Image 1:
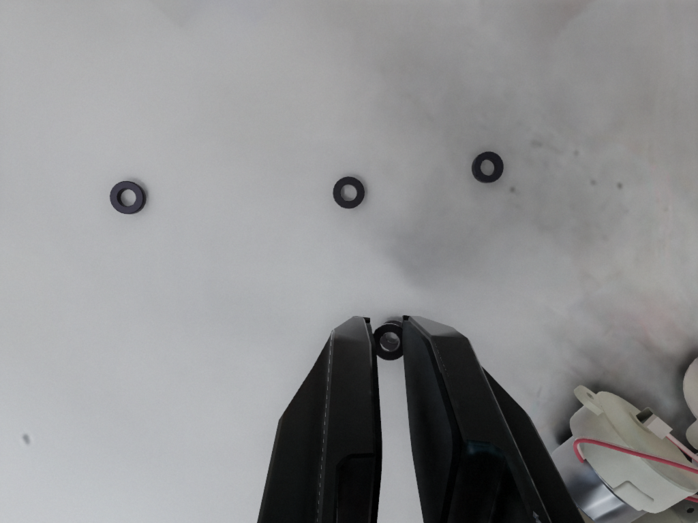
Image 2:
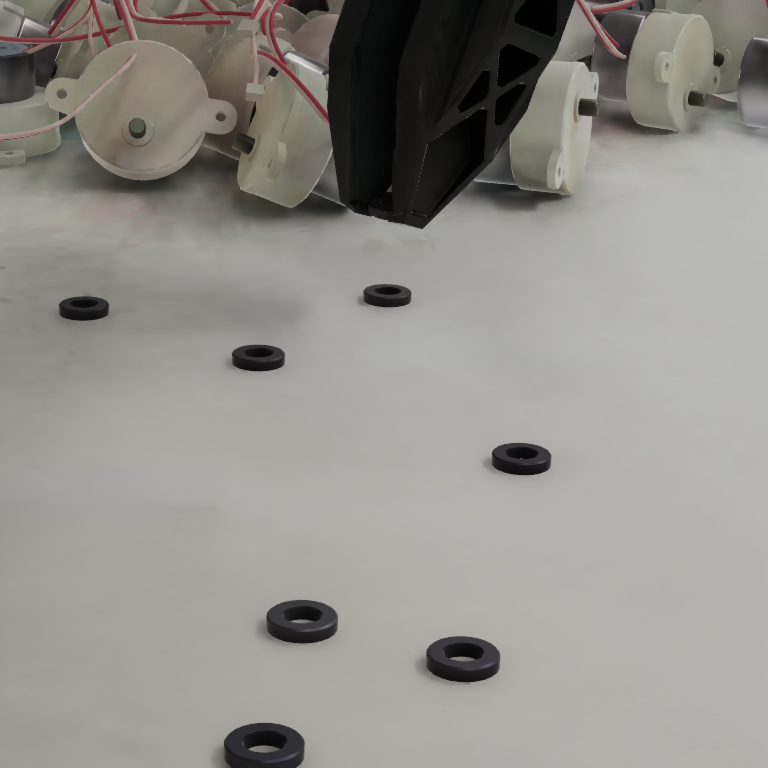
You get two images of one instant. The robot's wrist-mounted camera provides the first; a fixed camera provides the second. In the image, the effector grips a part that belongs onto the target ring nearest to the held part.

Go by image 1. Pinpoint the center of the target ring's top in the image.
[394, 336]
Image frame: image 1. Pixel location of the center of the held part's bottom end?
[389, 341]
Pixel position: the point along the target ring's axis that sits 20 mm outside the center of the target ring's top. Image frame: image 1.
[408, 355]
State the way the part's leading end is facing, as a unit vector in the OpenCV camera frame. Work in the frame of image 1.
[0.01, 0.05, 1.00]
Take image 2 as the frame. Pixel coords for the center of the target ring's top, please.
[387, 290]
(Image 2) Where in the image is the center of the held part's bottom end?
[393, 211]
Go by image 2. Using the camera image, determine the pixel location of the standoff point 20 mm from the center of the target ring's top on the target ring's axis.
[390, 191]
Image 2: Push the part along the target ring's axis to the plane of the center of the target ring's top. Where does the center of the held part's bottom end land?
[390, 299]
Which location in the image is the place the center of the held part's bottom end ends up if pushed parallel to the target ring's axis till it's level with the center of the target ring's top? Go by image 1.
[379, 325]
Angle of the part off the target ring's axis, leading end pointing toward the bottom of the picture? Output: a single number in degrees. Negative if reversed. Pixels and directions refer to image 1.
+7
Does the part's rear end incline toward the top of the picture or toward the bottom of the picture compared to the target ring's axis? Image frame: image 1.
Up
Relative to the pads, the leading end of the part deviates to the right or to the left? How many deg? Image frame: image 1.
Unclear from this view: probably between 18° left and 11° right. A closer look or another angle would help.
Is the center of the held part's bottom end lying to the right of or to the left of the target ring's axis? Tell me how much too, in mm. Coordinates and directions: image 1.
Left, 5 mm
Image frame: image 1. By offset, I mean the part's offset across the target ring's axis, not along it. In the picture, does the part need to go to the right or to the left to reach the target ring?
It needs to go to the right.
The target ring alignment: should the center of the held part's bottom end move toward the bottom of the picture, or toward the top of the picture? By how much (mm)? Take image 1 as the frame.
Down, 3 mm
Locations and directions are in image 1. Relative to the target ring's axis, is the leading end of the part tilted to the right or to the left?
Right
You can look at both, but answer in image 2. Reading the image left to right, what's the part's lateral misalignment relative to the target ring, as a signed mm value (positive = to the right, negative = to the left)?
+1 mm
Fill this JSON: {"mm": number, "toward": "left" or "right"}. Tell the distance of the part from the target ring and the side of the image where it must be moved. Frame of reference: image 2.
{"mm": 1, "toward": "left"}
